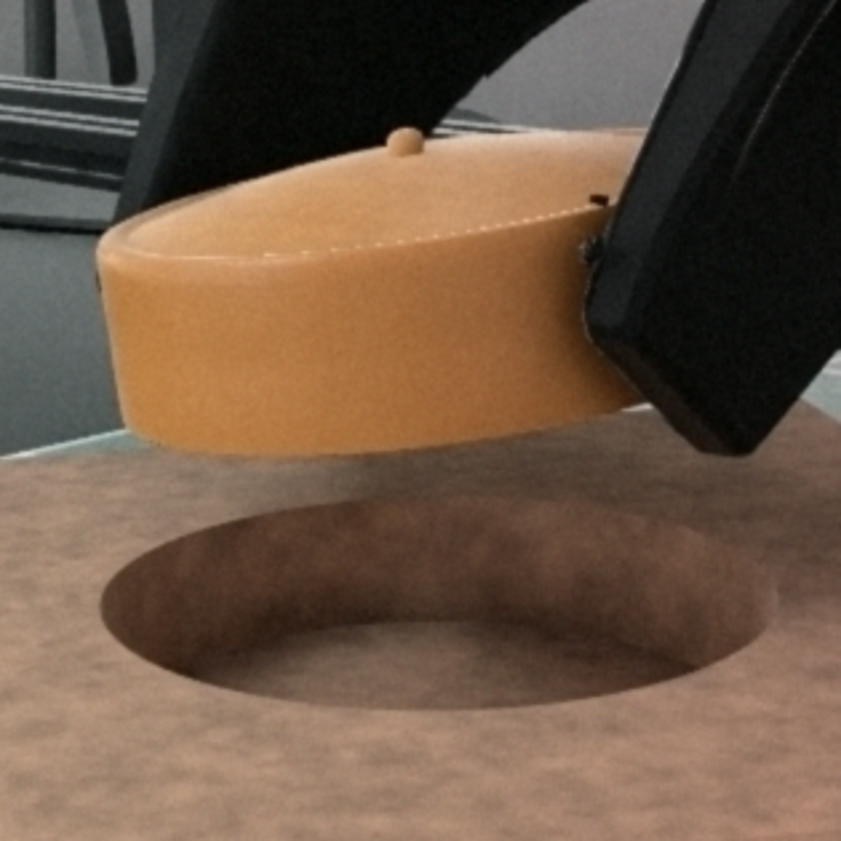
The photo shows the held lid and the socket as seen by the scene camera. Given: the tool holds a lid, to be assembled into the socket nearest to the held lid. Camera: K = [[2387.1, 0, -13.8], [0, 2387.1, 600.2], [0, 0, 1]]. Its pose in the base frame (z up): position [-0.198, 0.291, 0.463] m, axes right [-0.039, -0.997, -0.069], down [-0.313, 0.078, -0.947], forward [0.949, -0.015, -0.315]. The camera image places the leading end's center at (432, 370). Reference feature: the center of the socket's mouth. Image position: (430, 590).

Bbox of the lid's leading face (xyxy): [122, 297, 761, 457]
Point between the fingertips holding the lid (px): (375, 348)
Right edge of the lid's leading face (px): (759, 327)
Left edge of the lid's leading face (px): (124, 411)
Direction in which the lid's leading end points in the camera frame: [0.17, 0.95, 0.28]
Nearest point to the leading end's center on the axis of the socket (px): (428, 404)
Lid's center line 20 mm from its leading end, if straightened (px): (430, 165)
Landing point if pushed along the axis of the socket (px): (434, 546)

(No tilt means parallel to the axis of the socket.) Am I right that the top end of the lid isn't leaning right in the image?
Yes

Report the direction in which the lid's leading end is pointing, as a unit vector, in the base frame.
[-0.04, -0.10, -0.99]

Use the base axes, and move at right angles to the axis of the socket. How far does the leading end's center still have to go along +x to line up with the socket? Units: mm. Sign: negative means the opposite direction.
-13.3

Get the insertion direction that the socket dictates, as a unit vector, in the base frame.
[0.00, 0.00, -1.00]

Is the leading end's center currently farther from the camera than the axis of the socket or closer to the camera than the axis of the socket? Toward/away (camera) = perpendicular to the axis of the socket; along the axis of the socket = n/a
Farther

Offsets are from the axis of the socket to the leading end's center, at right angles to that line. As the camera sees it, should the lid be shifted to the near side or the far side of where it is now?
the near side

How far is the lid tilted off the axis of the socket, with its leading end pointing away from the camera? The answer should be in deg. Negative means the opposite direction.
-1

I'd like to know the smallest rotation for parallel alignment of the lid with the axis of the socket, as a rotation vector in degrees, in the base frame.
[6, -2, 0]
